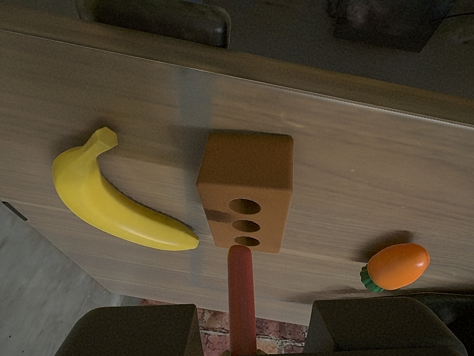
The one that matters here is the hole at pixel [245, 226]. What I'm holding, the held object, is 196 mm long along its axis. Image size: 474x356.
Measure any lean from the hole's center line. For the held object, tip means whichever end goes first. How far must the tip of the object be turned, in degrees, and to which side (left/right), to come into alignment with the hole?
5 degrees, right
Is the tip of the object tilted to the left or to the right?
The tip is tilted to the left.
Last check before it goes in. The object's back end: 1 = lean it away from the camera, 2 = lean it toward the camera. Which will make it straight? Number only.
1
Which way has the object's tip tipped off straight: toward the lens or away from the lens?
Away from the lens, by 5°.
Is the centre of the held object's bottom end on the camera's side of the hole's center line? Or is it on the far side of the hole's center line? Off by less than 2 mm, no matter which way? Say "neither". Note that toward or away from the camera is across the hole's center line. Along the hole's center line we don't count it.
Camera's side
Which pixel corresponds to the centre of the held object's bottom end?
(239,246)
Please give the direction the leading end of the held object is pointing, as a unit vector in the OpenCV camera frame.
[0.04, -0.77, 0.63]
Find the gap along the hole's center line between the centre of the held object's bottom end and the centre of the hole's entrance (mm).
19
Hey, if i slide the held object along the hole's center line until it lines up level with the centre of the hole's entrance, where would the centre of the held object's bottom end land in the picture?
(242,219)
